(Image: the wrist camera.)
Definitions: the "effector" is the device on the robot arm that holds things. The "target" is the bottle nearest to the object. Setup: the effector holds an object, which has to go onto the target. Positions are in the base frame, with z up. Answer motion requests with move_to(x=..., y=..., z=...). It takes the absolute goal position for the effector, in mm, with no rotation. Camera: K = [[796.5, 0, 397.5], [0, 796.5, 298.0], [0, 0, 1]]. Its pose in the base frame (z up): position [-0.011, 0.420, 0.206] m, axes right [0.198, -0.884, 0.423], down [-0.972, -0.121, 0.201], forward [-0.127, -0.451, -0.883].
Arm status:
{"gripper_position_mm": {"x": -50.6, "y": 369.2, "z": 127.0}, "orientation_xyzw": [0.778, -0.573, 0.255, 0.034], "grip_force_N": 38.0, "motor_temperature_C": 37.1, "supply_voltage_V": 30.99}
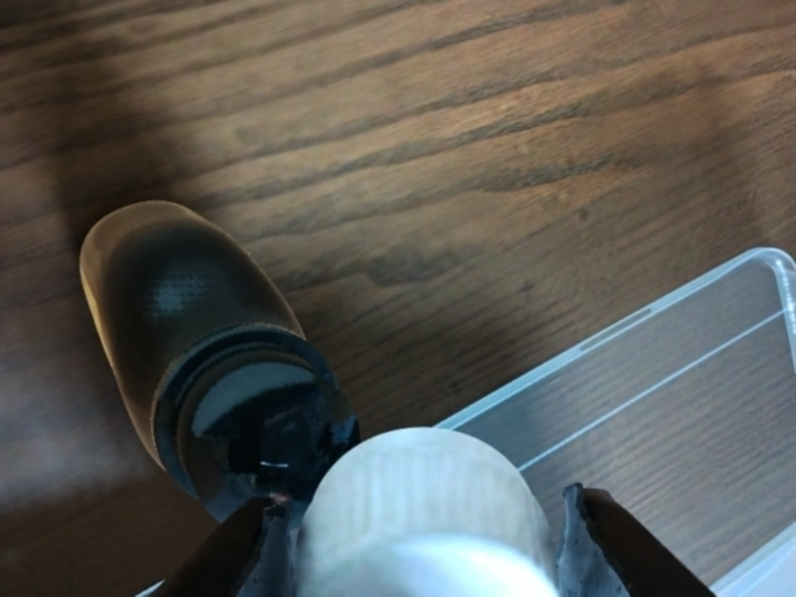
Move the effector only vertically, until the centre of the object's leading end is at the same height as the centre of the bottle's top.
move_to(x=-50.6, y=369.2, z=109.7)
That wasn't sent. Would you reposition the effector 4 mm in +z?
move_to(x=-50.6, y=369.2, z=131.0)
